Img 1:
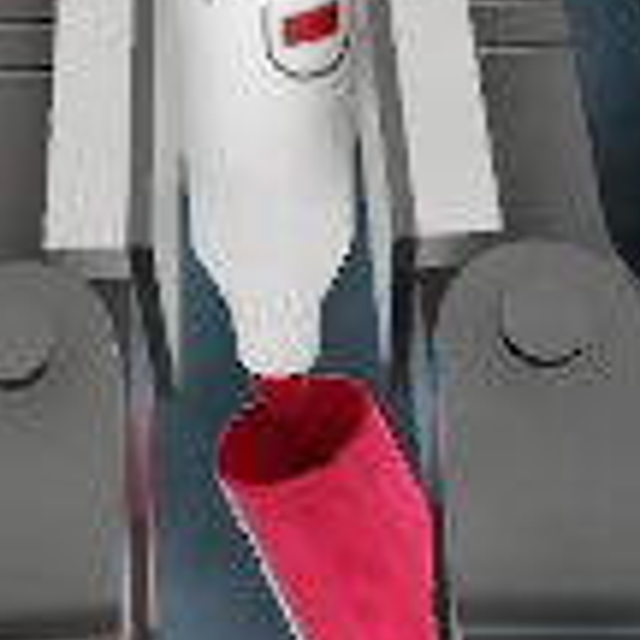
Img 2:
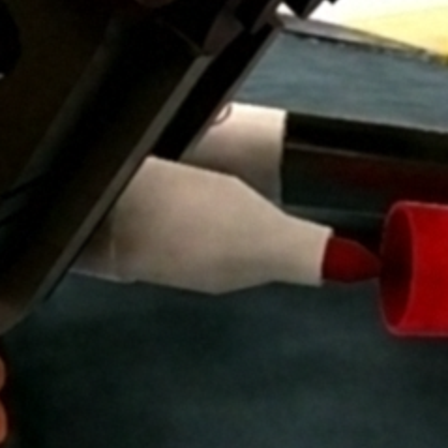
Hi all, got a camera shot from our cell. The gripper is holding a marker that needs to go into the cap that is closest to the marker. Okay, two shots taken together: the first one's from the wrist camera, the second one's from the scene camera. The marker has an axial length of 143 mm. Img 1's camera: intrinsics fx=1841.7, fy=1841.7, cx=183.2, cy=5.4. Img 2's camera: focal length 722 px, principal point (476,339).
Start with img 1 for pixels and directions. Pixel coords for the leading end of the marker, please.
(281,414)
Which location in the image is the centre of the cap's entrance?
(291,431)
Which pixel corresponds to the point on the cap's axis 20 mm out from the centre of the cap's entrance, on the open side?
(194,238)
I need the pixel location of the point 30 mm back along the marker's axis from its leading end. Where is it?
(265,91)
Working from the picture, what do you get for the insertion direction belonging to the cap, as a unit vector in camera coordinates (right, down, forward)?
[0.41, 0.85, 0.33]
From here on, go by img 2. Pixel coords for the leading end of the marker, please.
(380,269)
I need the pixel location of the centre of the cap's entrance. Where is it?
(395,267)
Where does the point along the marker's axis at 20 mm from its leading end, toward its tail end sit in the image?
(198,230)
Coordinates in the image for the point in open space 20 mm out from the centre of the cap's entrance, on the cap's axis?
(203,257)
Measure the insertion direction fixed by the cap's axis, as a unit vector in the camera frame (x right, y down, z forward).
[0.93, 0.02, 0.38]
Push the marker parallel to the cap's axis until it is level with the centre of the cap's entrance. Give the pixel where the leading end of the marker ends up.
(395,270)
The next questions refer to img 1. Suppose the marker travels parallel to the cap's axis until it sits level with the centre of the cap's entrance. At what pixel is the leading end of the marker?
(289,430)
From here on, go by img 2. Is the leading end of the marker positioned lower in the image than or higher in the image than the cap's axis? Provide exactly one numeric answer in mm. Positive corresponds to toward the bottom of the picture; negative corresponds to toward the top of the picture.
0
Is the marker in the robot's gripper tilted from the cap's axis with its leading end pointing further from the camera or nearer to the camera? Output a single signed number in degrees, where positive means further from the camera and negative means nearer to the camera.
-19
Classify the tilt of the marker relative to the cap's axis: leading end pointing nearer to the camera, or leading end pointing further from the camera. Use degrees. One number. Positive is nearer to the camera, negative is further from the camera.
19
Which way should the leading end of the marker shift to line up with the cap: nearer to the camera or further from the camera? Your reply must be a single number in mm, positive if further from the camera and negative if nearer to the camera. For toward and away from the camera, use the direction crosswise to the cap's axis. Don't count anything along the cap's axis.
0
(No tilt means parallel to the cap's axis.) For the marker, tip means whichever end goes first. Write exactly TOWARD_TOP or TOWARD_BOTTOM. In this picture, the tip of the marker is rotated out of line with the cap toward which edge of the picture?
TOWARD_BOTTOM
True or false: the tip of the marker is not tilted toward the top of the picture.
True
